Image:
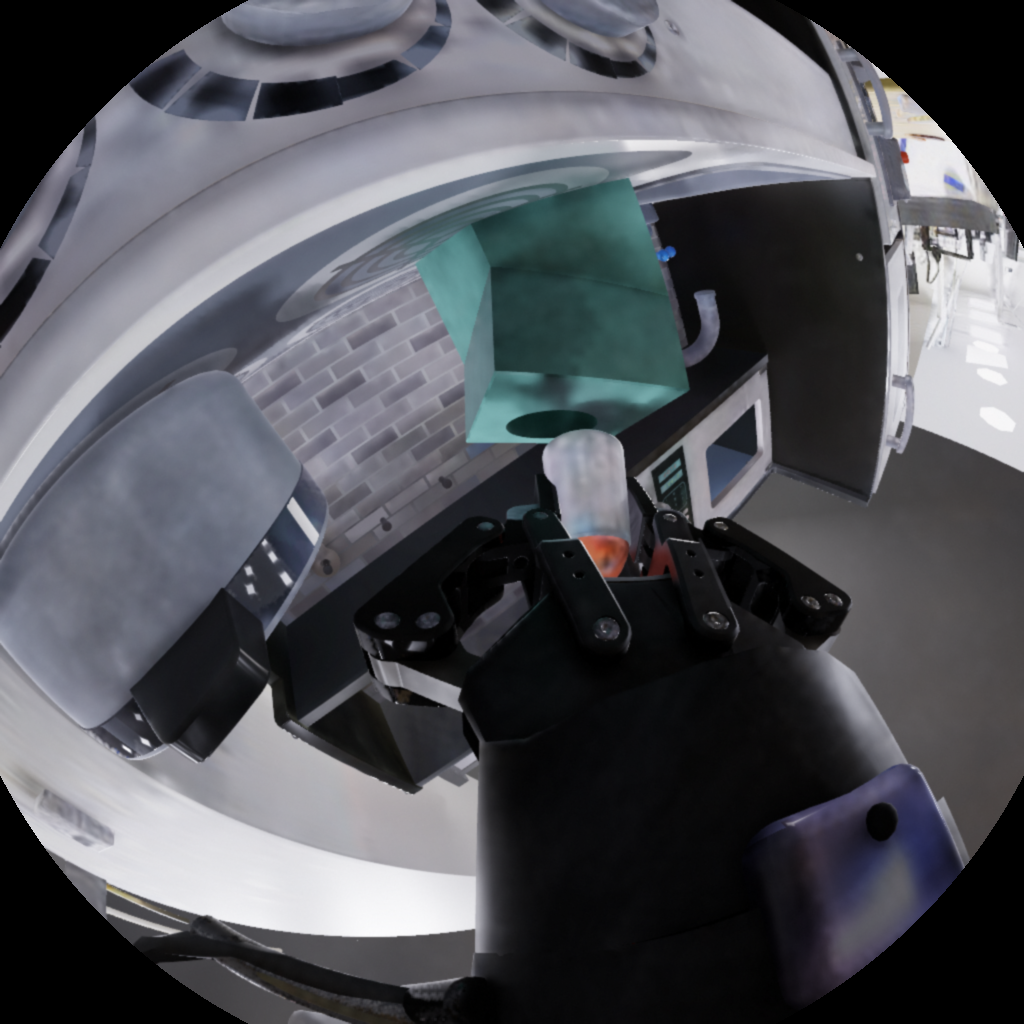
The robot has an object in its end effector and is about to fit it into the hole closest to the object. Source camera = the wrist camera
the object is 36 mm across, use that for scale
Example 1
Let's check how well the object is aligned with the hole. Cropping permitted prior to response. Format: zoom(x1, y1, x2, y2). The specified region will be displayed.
zoom(470, 340, 680, 550)
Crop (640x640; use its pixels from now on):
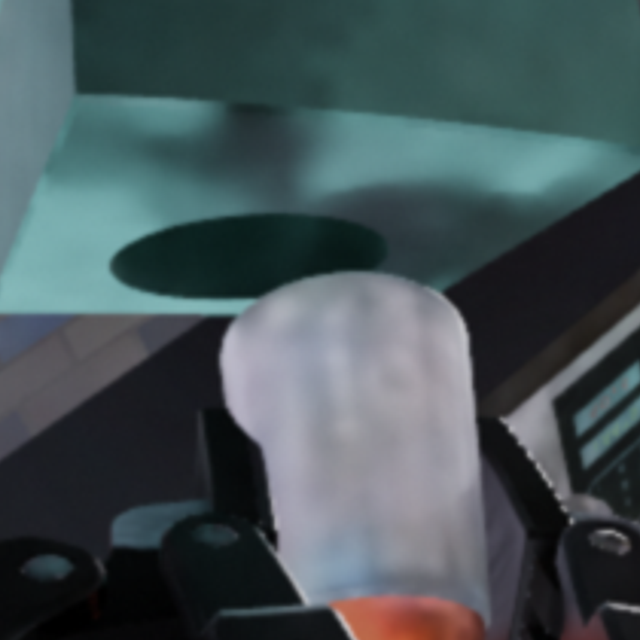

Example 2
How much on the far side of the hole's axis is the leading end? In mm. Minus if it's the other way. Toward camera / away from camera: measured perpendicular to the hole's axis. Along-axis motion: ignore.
11

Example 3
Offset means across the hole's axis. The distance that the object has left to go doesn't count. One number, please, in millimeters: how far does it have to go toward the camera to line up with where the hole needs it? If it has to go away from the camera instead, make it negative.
+11 mm

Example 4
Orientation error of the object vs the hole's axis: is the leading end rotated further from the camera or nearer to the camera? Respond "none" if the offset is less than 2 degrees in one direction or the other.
Further

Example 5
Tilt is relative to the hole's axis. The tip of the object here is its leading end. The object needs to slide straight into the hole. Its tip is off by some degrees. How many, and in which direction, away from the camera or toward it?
20 degrees, away from the camera.
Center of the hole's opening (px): (249, 261)
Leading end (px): (343, 338)
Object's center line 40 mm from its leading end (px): (367, 595)
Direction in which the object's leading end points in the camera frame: [0.00, -0.91, 0.42]
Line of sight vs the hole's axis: 73 degrees
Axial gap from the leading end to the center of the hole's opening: 10 mm
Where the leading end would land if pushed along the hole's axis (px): (337, 276)
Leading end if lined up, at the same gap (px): (254, 327)
